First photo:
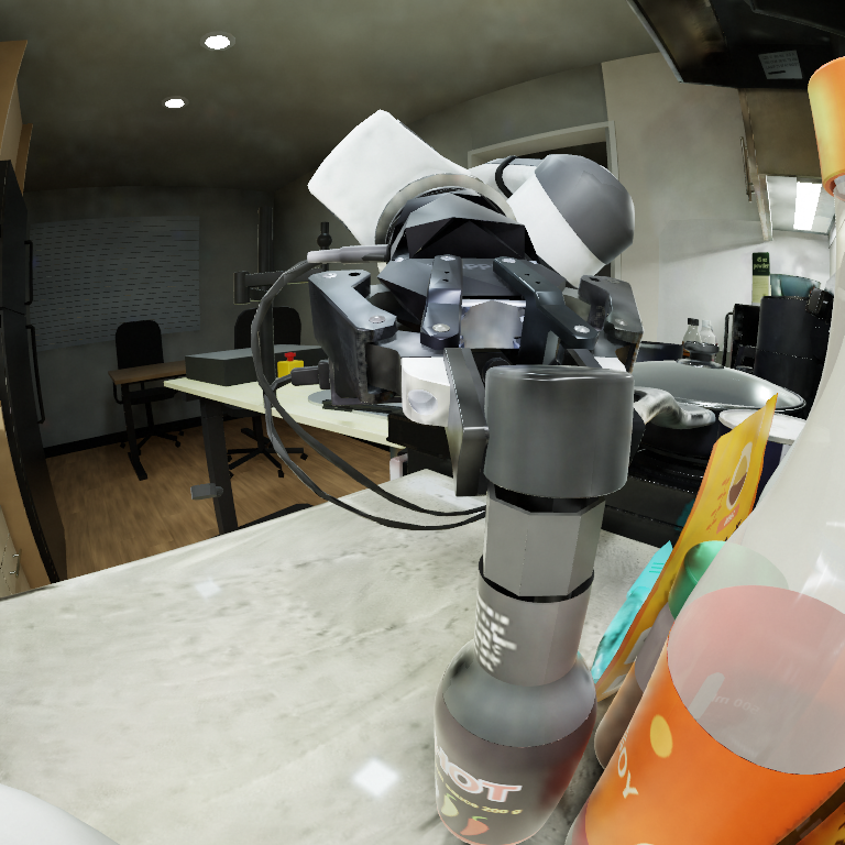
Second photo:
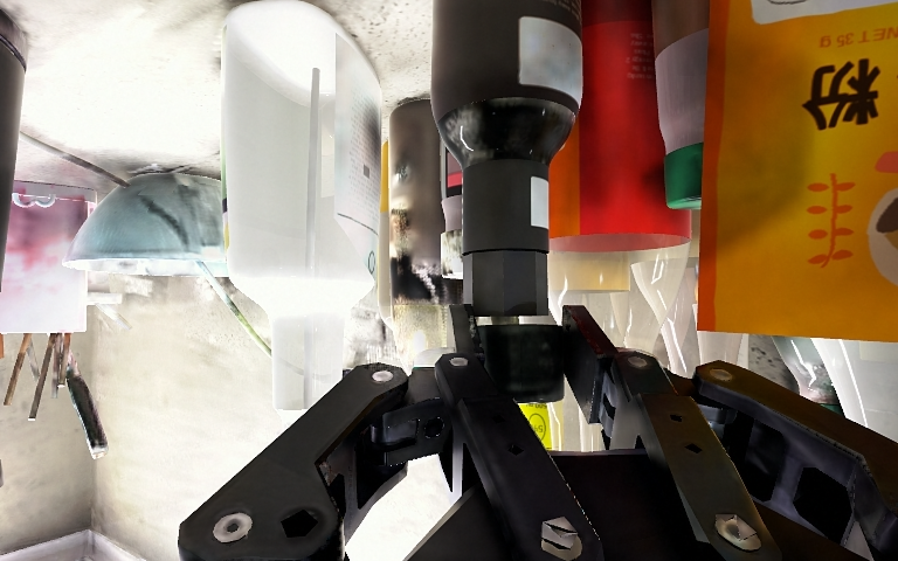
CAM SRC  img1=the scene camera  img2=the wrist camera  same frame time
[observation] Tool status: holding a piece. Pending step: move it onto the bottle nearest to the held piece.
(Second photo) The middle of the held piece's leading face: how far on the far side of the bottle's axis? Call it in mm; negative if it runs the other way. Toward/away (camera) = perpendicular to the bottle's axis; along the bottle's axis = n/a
-0.3

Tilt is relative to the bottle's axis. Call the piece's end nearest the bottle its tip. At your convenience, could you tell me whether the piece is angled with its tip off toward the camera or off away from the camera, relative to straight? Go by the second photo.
Away

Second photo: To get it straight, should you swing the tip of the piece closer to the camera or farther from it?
closer
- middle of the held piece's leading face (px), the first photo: x=554, y=474
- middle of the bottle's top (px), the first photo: x=545, y=489
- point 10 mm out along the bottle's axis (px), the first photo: x=548, y=448
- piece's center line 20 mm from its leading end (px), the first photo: x=559, y=388
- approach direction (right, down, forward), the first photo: [0.00, 0.97, 0.25]
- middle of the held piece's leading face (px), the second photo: x=512, y=326
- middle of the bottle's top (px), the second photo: x=505, y=316
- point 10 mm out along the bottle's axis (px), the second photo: x=505, y=345
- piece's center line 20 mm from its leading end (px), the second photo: x=514, y=386
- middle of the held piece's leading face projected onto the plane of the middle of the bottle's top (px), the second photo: x=512, y=316
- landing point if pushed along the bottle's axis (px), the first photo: x=553, y=488

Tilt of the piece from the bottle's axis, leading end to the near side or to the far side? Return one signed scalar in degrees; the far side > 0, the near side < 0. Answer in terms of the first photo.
-3

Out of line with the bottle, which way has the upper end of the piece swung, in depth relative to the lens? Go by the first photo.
Away from the lens

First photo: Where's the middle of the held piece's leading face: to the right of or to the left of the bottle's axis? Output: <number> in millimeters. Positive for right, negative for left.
1.9
